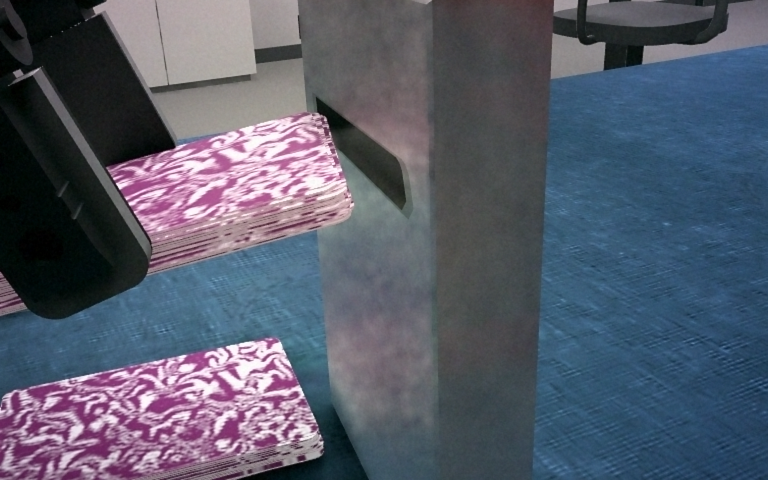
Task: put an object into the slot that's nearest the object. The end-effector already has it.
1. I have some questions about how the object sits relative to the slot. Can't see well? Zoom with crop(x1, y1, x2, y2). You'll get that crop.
crop(60, 0, 490, 430)
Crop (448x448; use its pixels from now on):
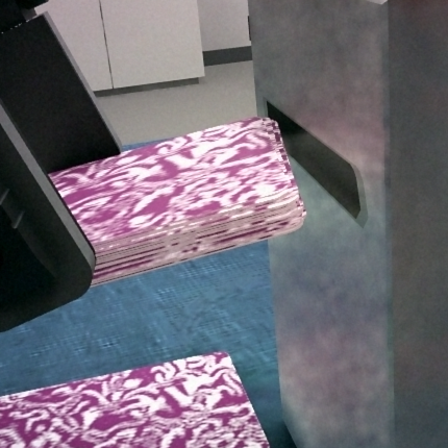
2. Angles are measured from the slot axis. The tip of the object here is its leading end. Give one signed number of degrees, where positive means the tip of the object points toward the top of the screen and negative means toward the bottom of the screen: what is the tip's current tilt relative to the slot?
7
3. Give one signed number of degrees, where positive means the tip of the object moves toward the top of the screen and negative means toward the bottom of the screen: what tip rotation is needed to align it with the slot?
-7
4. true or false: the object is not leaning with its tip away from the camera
true
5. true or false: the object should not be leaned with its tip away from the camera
false
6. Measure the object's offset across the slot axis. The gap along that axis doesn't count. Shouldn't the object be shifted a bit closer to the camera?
No
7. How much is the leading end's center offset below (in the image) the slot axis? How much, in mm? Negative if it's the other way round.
2
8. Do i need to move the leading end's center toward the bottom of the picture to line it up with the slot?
No
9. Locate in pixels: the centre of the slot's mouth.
[306, 149]
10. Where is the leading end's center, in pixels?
[290, 161]
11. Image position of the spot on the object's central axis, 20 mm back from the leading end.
[195, 187]
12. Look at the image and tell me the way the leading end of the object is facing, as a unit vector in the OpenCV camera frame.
[0.96, -0.26, 0.05]
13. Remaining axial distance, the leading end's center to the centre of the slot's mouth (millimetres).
4 mm
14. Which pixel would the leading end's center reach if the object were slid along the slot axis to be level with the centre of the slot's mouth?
[310, 158]
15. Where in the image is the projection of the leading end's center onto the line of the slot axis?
[286, 152]
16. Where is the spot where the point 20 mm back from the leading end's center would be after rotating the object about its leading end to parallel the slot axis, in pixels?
[193, 175]
